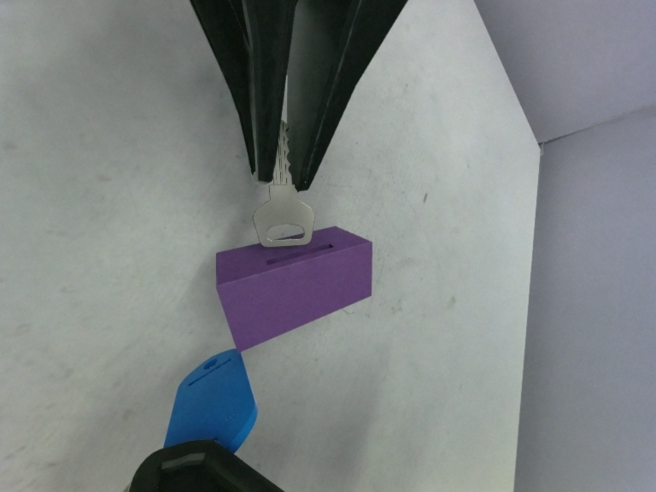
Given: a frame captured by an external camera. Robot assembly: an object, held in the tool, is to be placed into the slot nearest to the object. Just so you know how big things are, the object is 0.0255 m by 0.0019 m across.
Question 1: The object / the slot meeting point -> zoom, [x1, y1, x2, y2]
[150, 130, 380, 360]
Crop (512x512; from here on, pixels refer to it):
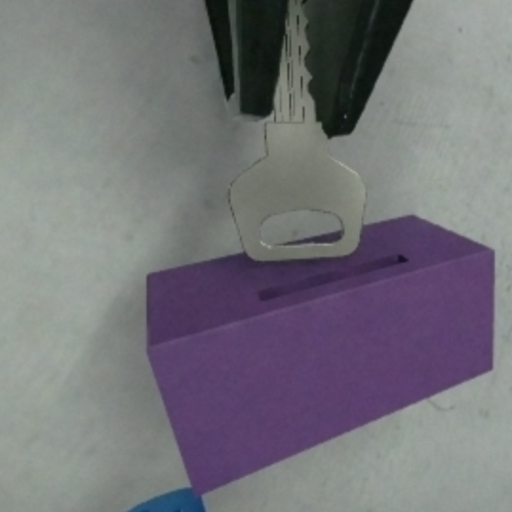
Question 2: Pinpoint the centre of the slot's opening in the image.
[336, 275]
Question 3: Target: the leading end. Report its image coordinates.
[304, 259]
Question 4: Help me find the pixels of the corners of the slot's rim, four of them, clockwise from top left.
[255, 291], [398, 253], [410, 260], [261, 301]
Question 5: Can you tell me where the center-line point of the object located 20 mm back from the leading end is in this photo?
[297, 152]
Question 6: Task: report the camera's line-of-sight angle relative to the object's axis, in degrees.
82
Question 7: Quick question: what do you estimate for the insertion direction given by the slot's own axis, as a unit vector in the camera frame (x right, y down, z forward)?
[0.07, 0.92, 0.37]
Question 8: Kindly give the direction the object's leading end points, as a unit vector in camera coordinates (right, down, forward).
[0.03, 0.99, 0.15]
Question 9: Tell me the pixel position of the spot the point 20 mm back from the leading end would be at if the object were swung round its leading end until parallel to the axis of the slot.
[286, 154]
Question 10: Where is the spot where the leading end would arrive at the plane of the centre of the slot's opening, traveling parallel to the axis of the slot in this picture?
[304, 265]
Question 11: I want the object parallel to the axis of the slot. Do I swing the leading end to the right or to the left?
Right
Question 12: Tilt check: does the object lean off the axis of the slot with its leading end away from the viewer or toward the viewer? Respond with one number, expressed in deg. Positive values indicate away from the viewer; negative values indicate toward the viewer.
-12
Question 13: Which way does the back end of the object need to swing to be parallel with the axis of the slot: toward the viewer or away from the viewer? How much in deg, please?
12 deg toward
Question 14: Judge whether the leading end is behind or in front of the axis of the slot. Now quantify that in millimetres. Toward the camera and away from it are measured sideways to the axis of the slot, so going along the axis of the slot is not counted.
7 mm behind
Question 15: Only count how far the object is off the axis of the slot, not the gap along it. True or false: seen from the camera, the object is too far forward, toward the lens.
False
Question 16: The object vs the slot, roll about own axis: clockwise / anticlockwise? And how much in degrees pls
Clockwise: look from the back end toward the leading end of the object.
12 deg clockwise
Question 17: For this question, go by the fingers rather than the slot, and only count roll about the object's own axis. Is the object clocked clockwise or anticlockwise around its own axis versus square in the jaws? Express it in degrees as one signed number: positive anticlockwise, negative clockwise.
-15
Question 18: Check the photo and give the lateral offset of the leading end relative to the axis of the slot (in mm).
9
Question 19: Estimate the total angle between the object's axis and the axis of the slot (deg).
13
